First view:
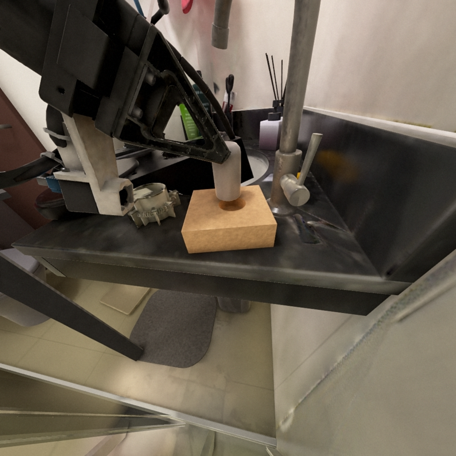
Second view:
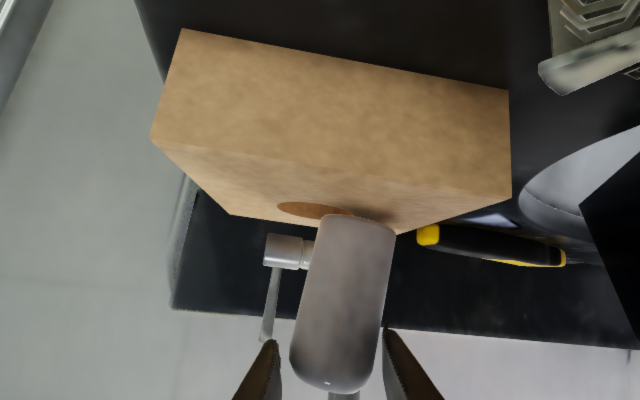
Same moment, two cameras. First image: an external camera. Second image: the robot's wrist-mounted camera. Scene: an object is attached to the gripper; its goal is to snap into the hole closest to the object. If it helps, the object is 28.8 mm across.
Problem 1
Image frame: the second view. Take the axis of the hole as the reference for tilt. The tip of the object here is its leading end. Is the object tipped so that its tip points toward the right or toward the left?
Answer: Its tip points toward the right.
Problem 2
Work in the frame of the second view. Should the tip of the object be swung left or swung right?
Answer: It should be swung left.
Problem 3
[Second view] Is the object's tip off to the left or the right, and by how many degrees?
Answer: The right, 6.1°
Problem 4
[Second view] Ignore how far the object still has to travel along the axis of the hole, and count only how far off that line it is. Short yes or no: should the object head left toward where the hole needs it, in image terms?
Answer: Yes
